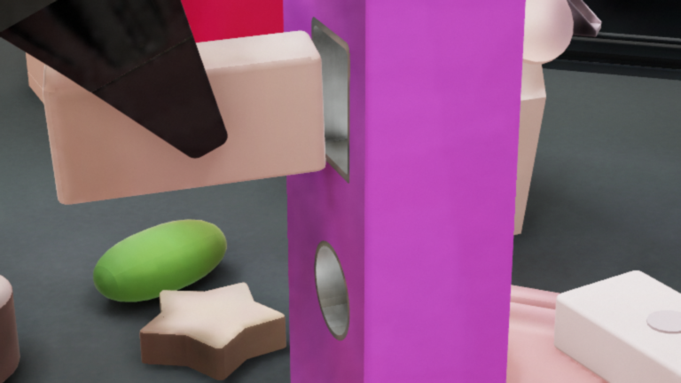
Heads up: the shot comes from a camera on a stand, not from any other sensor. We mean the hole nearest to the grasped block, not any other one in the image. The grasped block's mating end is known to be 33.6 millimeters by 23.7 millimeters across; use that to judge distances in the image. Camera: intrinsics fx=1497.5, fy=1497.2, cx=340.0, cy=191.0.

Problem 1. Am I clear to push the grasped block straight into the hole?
Not yet. Swing the grasped block's back end 9° toward the viewer, pivoting on its leading end. Then slide it straight in.
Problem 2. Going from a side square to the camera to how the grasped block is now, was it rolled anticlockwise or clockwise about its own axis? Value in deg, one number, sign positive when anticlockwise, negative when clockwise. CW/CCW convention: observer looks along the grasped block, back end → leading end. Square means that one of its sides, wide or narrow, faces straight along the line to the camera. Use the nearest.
-23
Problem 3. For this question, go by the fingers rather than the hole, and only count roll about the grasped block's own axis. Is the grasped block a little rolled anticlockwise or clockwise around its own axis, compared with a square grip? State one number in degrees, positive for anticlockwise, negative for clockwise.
-3
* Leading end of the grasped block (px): (318, 98)
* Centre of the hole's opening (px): (330, 99)
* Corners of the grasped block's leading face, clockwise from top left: (307, 26), (323, 55), (329, 171), (313, 138)
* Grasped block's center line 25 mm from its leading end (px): (226, 110)
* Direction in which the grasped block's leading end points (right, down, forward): [0.98, -0.13, 0.17]
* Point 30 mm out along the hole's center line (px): (223, 114)
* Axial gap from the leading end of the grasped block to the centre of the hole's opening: 3.3 mm
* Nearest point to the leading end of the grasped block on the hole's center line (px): (318, 100)
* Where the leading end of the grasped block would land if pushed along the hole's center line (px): (330, 97)
